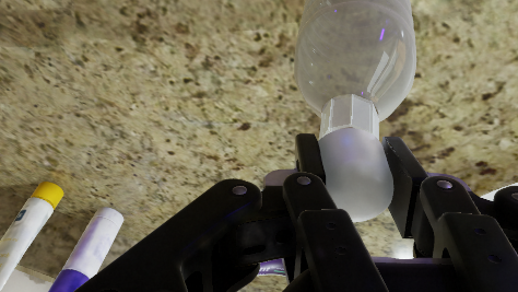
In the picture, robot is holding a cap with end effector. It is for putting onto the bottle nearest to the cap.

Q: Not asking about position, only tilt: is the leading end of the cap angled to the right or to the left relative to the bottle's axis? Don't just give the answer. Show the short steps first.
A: Leading end at (346, 158)
20 mm back along its center line: (355, 193)
If it were straight, that would be at (344, 199)
The difference has a component of 10.7 px to the right
At about 2.92 px/mm, that's 10.7 / 2.92 = 3.7 mm
Its rear end leans asin(3.7 / 20) = 11° that way, so its leading end points to the left
Final answer: left
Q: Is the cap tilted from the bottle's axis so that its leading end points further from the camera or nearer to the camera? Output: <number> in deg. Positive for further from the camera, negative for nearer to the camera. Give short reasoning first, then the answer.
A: Leading end at (346, 158)
20 mm back along its center line: (355, 193)
If it were straight, that would be at (344, 199)
The difference has a component of 5.4 px nearer to the camera
At about 1.82 px/mm, that's 5.4 / 1.82 = 3.0 mm
Its rear end leans asin(3.0 / 20) = 9° that way, so its leading end points further from the camera
Final answer: +9
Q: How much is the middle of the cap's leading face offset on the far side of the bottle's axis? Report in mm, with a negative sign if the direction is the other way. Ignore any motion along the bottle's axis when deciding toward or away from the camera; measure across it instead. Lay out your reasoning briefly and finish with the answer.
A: Leading end at (346, 158), bottle at (348, 145)
Gap along the axis ≈ 4.8 mm
Pushed straight on, it lands at (347, 149)
Its miss has a component of 3.4 px further from the camera
Scale that way ≈ 1.8 px/mm
Offset = 3.4 / 1.8 = 1.9 mm
Final answer: +1.9
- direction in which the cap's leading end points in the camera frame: [0.01, -0.52, 0.85]
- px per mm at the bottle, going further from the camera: 1.8
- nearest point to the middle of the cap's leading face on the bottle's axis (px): (347, 154)
